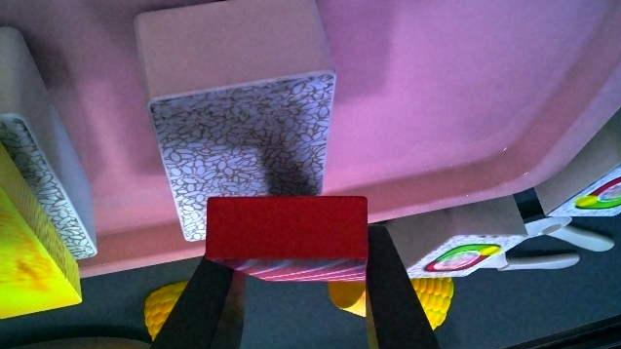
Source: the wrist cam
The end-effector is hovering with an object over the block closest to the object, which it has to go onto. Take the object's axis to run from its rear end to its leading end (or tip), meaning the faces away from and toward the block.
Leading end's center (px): [303, 224]
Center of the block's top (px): [249, 171]
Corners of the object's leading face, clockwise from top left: [202, 195], [367, 195], [365, 242], [265, 242]
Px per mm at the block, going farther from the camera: 2.0
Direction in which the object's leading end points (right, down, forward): [0.01, -0.98, 0.18]
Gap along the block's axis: 21 mm
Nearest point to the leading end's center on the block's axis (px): [267, 253]
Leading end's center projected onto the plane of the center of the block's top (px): [282, 138]
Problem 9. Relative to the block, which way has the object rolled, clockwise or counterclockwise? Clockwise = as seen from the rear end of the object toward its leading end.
Counterclockwise
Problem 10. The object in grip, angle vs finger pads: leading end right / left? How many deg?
0°
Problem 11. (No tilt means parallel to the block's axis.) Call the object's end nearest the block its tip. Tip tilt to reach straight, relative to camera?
16° away from the camera.
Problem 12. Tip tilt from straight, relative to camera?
16° toward the camera.
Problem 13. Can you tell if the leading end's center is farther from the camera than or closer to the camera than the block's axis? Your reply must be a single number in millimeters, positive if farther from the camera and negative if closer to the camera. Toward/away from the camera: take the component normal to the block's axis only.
-11
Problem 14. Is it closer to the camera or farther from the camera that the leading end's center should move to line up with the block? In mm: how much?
Farther, 11 mm
